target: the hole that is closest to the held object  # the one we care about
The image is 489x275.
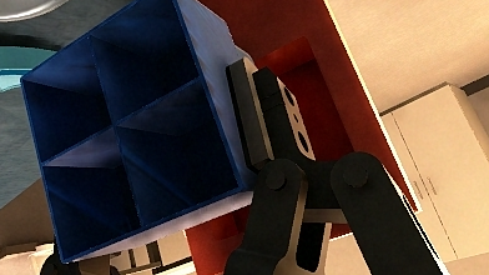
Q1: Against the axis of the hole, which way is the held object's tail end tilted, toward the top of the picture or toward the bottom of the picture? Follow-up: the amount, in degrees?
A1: Down, 4°
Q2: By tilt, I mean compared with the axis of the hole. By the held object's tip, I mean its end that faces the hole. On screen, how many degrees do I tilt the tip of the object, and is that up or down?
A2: 4°, down
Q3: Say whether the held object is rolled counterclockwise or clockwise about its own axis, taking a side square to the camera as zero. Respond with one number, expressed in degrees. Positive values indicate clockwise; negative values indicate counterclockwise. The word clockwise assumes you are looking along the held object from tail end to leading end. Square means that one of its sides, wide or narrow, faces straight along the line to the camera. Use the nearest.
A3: -32
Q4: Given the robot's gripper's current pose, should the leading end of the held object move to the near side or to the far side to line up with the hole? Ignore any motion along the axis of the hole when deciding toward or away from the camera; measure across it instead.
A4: Near side
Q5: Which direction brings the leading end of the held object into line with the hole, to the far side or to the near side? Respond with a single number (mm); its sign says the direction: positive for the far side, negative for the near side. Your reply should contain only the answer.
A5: -18.3
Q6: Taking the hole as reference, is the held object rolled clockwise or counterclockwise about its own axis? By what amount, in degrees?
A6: 0°
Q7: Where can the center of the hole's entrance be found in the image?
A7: (260, 139)
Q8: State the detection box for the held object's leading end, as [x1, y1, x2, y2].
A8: [132, 43, 302, 235]
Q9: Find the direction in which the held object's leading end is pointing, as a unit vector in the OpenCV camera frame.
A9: [0.45, 0.10, 0.88]
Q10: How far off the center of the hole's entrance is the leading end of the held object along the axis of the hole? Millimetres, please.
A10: 7.6 mm
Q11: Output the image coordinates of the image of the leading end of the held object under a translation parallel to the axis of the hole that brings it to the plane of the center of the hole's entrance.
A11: (216, 143)
